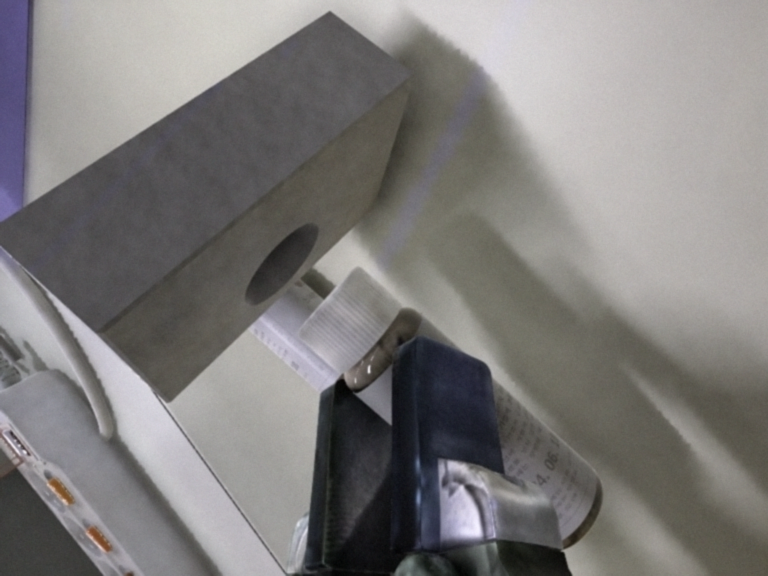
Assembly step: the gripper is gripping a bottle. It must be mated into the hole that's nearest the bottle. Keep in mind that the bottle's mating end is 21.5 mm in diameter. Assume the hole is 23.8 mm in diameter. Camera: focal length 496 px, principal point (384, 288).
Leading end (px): (326, 298)
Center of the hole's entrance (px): (283, 265)
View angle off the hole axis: 73 degrees
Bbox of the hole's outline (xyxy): [244, 223, 318, 305]
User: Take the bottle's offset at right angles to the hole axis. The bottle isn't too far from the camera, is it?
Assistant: Yes, it is.
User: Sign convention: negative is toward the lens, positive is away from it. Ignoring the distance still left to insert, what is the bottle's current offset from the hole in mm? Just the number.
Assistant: 2
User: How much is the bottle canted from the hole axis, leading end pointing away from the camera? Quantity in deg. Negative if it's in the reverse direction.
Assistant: -13
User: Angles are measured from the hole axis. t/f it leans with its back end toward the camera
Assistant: false
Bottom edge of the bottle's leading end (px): (295, 334)
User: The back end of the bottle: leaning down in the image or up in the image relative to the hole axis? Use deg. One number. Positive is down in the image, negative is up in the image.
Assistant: +1
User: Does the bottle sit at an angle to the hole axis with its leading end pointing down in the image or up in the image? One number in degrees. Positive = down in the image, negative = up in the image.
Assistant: -1
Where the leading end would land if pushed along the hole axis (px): (286, 265)
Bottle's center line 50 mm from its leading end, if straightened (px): (502, 446)
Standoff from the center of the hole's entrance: 12 mm
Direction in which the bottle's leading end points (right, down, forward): [-0.74, -0.66, -0.10]
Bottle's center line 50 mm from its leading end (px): (486, 438)
